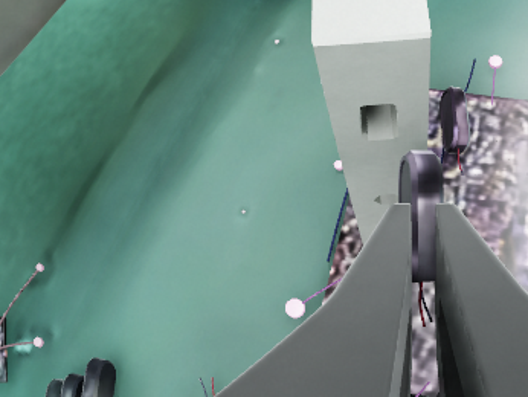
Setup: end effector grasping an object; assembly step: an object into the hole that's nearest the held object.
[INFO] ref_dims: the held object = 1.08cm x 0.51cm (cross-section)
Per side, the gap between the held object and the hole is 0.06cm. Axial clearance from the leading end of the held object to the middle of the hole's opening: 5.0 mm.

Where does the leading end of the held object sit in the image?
(419, 150)

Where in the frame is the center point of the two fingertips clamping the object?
(422, 233)

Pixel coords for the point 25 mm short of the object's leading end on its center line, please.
(420, 302)

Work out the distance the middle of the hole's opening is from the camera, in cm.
9.9 cm

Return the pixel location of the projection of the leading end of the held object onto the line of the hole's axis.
(381, 150)

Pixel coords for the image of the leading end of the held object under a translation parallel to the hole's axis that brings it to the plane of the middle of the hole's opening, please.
(416, 124)

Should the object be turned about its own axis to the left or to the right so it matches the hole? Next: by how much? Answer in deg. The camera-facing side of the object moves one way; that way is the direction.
Left, 13 degrees

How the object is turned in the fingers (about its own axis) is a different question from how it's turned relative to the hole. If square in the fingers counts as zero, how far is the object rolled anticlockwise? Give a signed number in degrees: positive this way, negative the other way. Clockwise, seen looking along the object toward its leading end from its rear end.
-14

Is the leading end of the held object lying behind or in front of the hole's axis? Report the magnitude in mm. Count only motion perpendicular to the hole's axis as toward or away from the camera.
Behind, 1.6 mm

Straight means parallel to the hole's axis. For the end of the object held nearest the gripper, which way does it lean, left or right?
left

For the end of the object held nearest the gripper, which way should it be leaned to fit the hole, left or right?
right

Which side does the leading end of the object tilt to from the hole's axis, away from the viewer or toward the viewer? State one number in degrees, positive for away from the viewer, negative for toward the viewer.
-24

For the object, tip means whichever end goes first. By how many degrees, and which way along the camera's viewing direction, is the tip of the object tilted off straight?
24° toward the camera

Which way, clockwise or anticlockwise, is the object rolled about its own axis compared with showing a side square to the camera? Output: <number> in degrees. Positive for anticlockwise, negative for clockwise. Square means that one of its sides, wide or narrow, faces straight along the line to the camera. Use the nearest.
-14
